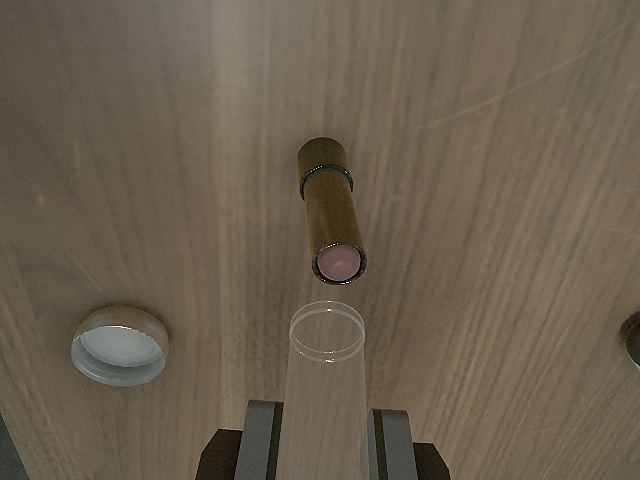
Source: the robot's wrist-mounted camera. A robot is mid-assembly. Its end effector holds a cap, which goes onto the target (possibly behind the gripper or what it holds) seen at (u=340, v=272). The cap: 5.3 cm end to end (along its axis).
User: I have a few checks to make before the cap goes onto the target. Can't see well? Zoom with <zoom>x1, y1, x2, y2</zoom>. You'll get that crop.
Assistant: <zoom>220, 220, 480, 480</zoom>
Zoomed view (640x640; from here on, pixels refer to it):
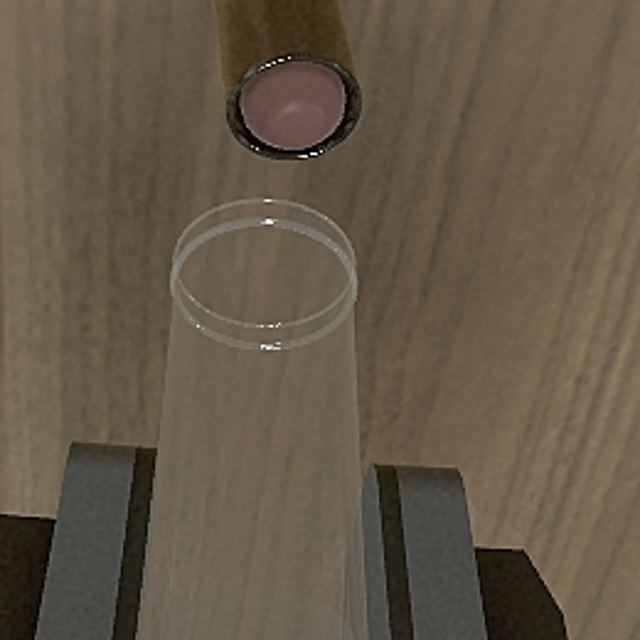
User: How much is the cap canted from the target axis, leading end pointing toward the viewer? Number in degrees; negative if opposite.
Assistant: -1
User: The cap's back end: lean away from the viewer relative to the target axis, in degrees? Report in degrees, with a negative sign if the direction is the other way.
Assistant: -1
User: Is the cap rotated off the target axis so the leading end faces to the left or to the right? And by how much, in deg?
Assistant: right, 6°
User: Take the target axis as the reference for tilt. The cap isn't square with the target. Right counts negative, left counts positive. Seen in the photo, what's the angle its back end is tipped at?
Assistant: 6°
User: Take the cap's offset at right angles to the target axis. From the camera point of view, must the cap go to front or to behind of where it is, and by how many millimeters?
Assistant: To front, 3.5 mm
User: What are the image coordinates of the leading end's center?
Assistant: x=264, y=264
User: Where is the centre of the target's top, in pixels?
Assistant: x=297, y=129
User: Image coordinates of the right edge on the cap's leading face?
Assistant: x=355, y=258
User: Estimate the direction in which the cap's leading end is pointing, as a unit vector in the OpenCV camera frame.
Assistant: [0.03, -0.59, 0.80]
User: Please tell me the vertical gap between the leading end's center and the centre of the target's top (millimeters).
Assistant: 15.4 mm
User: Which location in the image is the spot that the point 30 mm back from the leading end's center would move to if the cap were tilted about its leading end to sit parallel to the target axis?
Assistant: x=298, y=537
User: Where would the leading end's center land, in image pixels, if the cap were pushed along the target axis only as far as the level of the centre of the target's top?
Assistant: x=251, y=160
